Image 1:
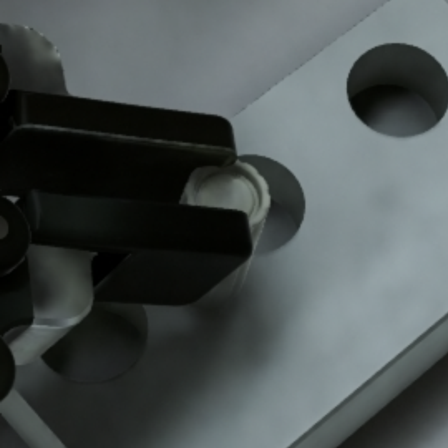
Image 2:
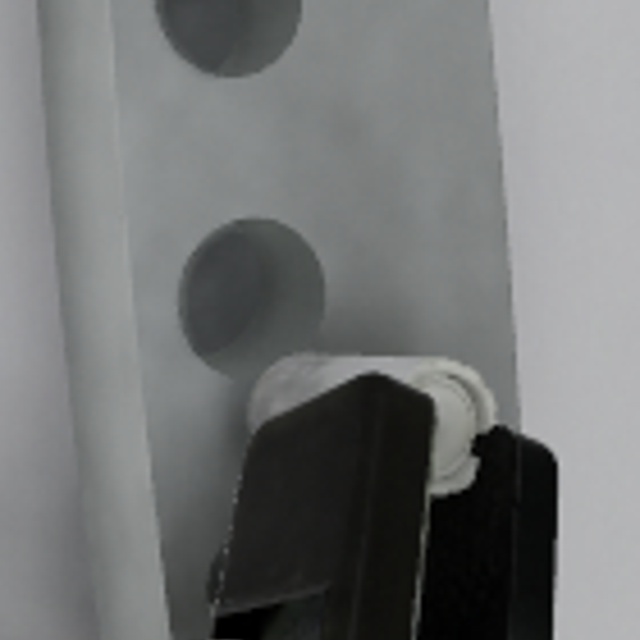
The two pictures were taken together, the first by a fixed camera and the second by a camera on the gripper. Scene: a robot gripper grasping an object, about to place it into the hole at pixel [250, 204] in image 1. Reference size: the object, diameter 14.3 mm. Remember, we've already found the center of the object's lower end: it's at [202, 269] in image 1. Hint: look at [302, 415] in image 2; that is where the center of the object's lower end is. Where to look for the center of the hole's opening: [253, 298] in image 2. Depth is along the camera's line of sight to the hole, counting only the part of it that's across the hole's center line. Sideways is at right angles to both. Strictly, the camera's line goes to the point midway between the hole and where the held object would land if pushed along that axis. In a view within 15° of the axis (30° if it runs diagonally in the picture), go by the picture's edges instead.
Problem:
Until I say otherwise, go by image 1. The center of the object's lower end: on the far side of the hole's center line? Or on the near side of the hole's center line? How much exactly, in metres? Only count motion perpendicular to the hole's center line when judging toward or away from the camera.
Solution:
near side, 0.013 m

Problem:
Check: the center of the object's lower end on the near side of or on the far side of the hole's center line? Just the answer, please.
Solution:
near side

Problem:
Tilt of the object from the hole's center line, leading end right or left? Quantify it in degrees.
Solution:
left, 6°

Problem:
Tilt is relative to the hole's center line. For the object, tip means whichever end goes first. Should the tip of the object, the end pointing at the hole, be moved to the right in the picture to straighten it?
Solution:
Yes

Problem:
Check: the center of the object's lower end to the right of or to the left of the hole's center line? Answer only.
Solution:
left

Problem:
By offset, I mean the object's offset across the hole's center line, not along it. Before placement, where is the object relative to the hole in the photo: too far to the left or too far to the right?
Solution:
It's too far to the left.

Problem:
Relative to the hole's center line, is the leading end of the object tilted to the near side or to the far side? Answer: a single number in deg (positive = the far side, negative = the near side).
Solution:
-5

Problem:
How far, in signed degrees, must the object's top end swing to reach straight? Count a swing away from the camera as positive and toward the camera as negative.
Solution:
-5°

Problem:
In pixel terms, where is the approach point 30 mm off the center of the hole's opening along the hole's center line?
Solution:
[259, 130]

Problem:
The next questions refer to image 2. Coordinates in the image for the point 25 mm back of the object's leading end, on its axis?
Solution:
[427, 426]

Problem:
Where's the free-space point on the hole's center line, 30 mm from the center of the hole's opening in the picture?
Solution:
[400, 332]

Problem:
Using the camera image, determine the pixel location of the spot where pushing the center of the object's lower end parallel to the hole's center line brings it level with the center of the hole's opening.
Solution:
[297, 413]

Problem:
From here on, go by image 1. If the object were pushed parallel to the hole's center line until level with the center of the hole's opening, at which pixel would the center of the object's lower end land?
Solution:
[202, 272]
